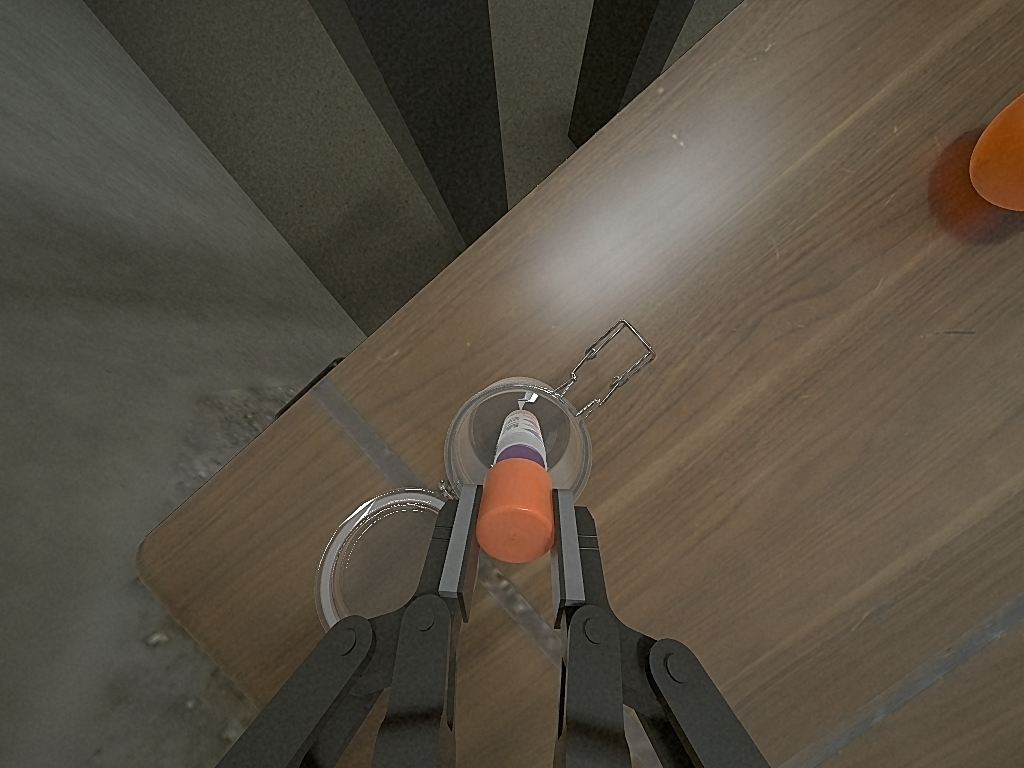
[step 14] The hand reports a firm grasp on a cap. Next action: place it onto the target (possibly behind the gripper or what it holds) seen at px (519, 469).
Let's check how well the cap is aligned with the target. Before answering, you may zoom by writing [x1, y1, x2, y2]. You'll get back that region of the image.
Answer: [430, 390, 590, 550]
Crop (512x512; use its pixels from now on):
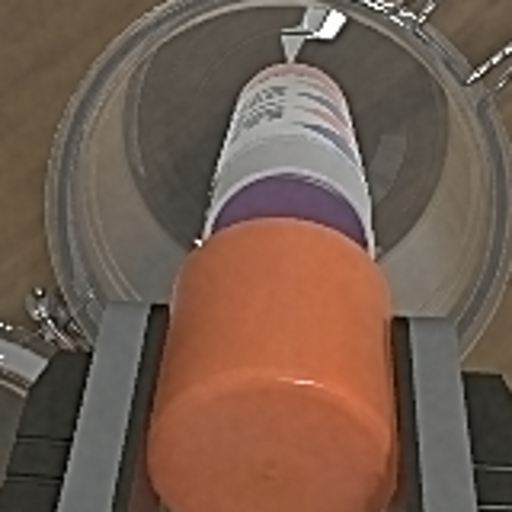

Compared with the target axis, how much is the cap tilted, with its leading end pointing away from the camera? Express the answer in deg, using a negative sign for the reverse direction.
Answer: -22

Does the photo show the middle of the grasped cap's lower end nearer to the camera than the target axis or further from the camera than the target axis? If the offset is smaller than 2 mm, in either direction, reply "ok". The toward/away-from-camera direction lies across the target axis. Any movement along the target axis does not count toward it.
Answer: ok
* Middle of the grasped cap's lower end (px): (281, 304)
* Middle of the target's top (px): (287, 253)
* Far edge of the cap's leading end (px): (279, 384)
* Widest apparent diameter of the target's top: 175 px
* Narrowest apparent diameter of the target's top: 169 px
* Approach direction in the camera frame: [0.03, -0.07, 1.00]
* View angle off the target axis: 19 deg
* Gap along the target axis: 18.9 mm
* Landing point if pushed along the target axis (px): (283, 254)
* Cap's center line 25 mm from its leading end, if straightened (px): (277, 397)
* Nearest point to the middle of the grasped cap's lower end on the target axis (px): (286, 303)
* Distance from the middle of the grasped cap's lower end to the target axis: 0.6 mm
